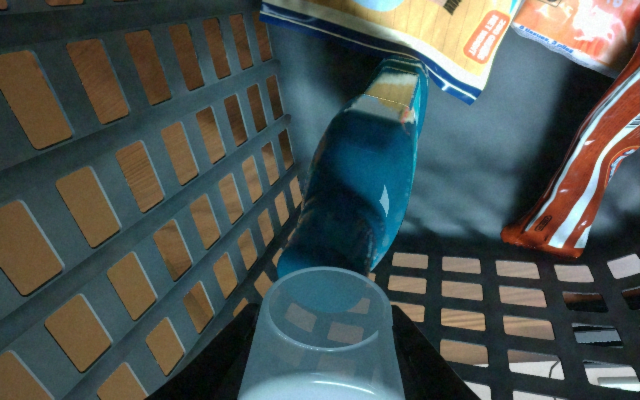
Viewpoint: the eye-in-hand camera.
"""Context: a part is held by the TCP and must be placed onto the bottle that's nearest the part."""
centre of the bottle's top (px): [317, 282]
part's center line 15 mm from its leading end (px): [323, 367]
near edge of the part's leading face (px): [344, 267]
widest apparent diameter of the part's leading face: 130 px
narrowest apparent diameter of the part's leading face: 86 px
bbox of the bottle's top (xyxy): [275, 245, 362, 315]
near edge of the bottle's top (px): [330, 250]
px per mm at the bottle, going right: 3.6
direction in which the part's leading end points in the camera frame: [0.06, -0.54, 0.84]
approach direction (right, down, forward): [0.30, -0.51, 0.81]
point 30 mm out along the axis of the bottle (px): [274, 381]
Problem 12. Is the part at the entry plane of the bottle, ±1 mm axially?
no
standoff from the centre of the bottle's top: 9.2 mm
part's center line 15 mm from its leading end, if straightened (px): [307, 364]
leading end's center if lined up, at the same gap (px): [307, 307]
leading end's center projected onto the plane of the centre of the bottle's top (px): [335, 287]
